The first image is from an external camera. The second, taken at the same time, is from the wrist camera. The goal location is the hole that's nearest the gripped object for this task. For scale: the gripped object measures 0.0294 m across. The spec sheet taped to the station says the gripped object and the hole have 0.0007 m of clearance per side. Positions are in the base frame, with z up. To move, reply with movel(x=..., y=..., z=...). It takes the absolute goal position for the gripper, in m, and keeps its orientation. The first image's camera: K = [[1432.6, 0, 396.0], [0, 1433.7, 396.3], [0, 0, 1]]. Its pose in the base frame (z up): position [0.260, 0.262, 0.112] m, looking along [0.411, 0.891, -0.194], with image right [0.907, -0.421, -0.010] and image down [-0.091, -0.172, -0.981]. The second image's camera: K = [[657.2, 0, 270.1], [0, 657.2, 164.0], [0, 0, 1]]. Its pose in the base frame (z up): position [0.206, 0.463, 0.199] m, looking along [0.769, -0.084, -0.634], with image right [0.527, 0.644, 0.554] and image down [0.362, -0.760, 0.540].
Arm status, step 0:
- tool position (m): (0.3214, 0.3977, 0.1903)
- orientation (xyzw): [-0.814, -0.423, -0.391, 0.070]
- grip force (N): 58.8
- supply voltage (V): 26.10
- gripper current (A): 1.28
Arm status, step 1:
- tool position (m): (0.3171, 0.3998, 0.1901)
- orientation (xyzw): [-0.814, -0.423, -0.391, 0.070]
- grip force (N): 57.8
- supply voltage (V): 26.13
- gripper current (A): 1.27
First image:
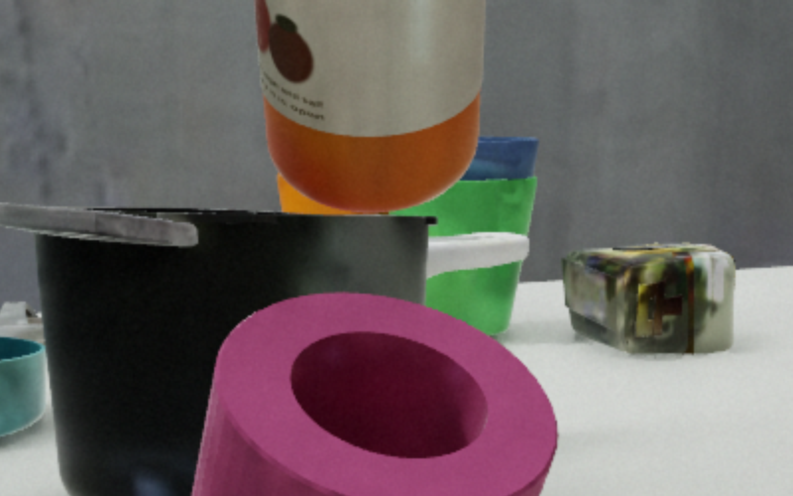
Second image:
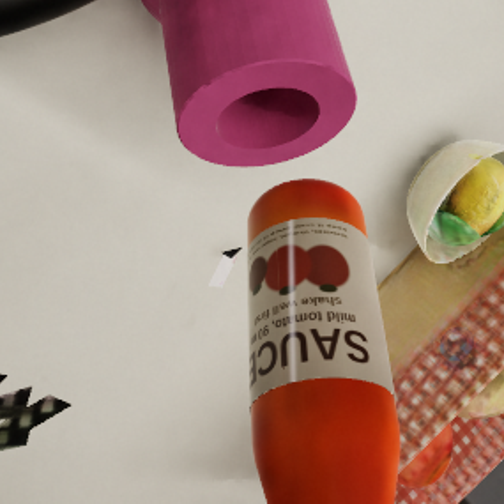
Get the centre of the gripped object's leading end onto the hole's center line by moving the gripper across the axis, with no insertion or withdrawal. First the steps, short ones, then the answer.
Now at (0.3171, 0.3998, 0.1901)
Move by (0.0076, -0.0068, -0.0040)
x: 0.3171 + 0.0076 = 0.3247
y: 0.3998 - 0.0068 = 0.3930
z: 0.1901 - 0.0040 = 0.1861
Final answer: movel(x=0.3247, y=0.3930, z=0.1861)
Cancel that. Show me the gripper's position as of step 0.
(0.3214, 0.3977, 0.1903)
